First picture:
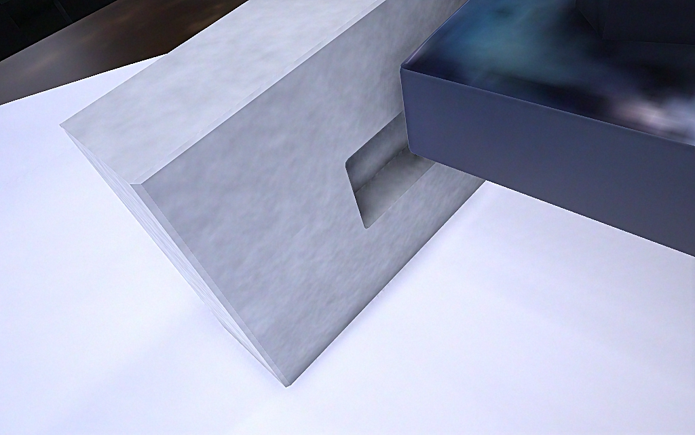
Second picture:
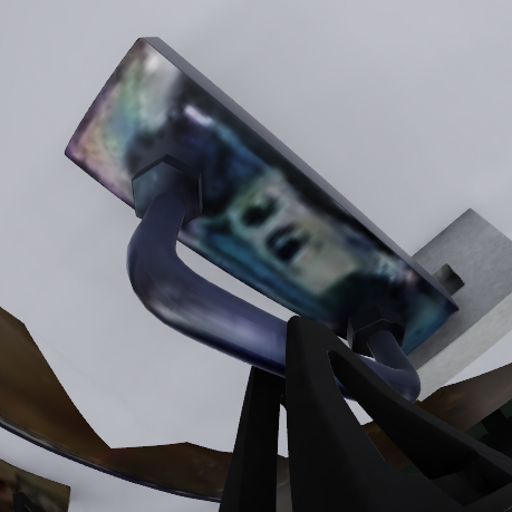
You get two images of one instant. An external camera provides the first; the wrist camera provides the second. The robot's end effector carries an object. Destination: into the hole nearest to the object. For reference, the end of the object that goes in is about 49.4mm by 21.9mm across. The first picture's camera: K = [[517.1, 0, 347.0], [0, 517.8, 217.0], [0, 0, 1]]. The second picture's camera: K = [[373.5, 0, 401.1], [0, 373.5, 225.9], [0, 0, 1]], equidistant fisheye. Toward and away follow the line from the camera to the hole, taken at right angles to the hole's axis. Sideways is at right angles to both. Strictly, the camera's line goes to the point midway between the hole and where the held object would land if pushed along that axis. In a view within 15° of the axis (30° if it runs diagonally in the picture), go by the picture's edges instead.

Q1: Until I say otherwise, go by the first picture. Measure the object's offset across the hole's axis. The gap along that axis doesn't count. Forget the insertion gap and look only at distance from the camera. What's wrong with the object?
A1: Too close to the camera.
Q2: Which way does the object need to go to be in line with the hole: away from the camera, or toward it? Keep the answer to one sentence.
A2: It needs to go away from the camera.
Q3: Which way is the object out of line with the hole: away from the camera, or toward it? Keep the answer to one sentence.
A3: It is out of line toward the camera.
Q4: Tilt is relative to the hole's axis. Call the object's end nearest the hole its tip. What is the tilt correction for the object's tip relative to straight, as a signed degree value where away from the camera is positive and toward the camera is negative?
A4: +6°
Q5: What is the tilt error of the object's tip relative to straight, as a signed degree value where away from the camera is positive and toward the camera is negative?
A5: -6°
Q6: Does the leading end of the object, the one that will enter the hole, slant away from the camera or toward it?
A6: toward
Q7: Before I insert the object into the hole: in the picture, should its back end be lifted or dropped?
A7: Dropped
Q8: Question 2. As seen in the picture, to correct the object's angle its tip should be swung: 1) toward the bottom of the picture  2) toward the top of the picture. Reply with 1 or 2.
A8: 2
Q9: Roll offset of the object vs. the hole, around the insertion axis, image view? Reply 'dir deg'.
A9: cw 3
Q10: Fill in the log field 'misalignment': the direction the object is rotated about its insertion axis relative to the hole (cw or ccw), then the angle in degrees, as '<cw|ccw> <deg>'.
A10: cw 3
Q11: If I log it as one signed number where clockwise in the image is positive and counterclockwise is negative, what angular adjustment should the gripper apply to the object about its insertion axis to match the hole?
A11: -3°
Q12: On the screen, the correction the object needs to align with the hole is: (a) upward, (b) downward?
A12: (b) downward
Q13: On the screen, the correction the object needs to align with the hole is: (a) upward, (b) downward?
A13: (b) downward
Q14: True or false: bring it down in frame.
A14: True
